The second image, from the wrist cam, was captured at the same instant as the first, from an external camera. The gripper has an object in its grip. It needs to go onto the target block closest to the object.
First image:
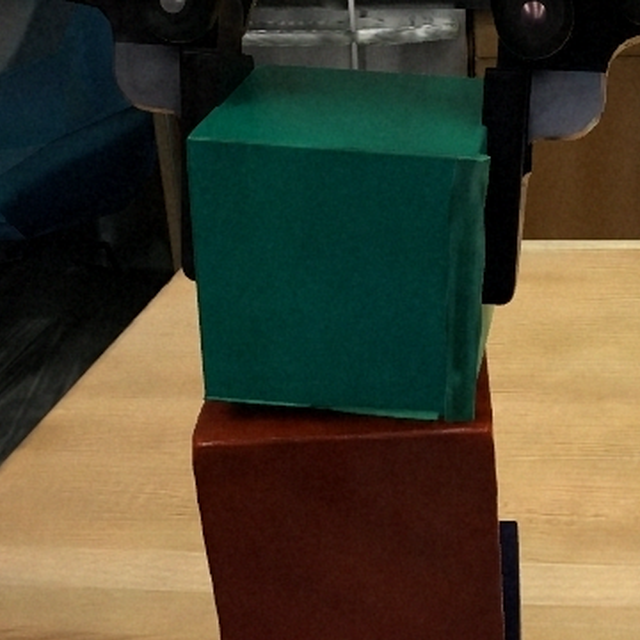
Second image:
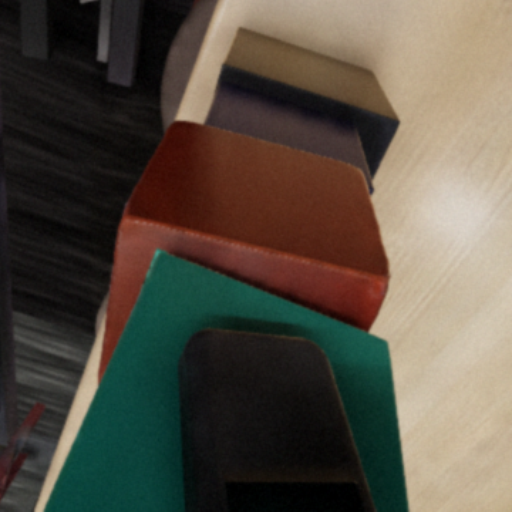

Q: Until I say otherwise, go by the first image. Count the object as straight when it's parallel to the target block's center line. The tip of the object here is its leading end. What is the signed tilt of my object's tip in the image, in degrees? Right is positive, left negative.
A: -4°
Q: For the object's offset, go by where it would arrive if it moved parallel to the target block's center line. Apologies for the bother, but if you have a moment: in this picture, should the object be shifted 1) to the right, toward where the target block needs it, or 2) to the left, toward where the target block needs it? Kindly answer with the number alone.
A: 2
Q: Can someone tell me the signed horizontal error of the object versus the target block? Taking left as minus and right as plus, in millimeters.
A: +2.5 mm
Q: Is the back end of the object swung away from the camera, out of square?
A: No
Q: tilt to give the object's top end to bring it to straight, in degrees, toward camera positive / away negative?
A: -4°
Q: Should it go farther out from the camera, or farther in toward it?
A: Farther in toward the camera, 0.8 mm.
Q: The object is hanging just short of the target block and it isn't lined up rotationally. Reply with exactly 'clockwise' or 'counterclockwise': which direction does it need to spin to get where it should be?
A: counterclockwise
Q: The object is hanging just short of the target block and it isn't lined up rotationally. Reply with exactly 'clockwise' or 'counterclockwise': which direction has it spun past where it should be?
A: clockwise
